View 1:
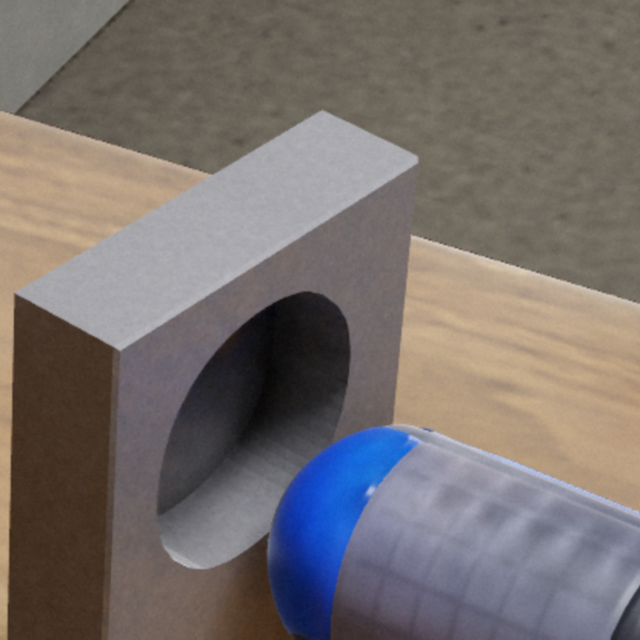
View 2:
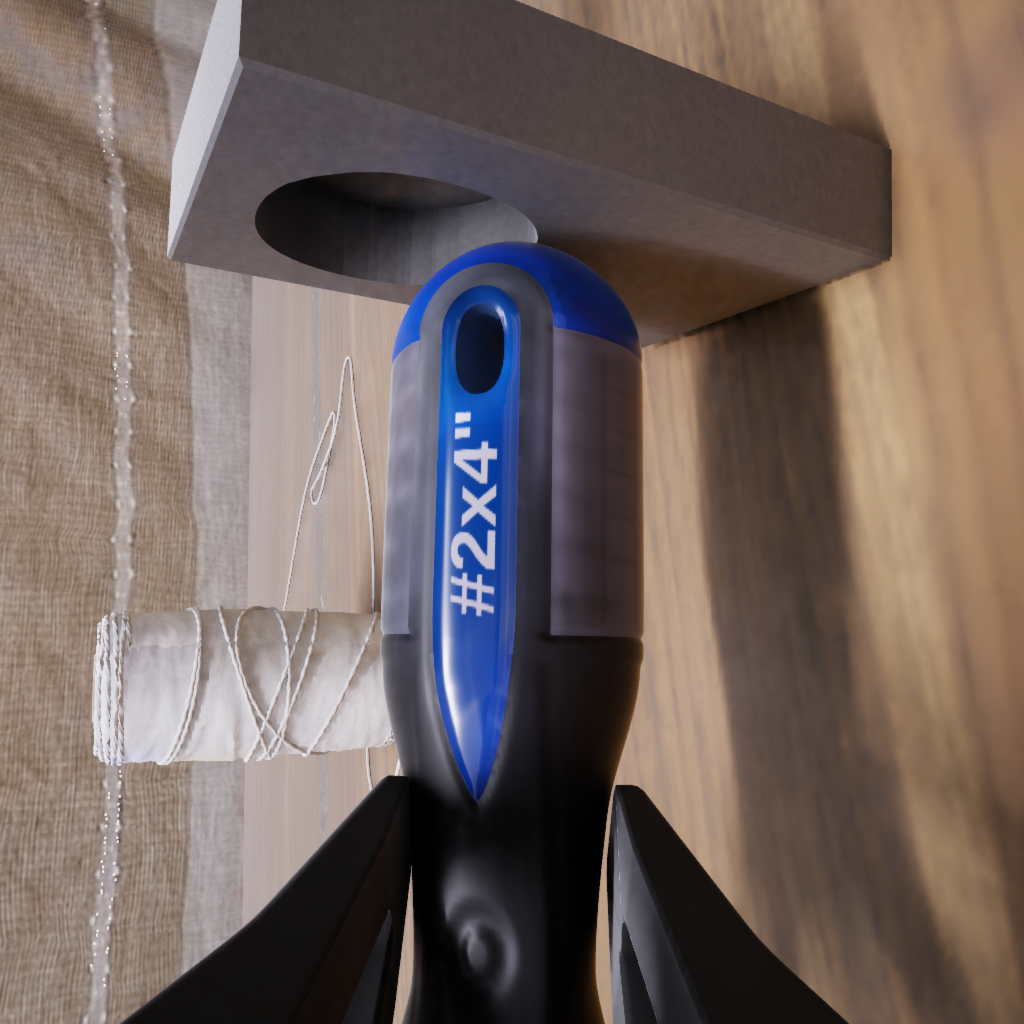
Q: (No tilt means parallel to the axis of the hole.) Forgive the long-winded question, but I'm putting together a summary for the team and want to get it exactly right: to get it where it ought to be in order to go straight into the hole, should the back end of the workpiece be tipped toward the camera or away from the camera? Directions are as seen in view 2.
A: Away
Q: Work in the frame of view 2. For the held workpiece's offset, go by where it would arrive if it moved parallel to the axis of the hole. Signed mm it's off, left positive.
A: -17 mm
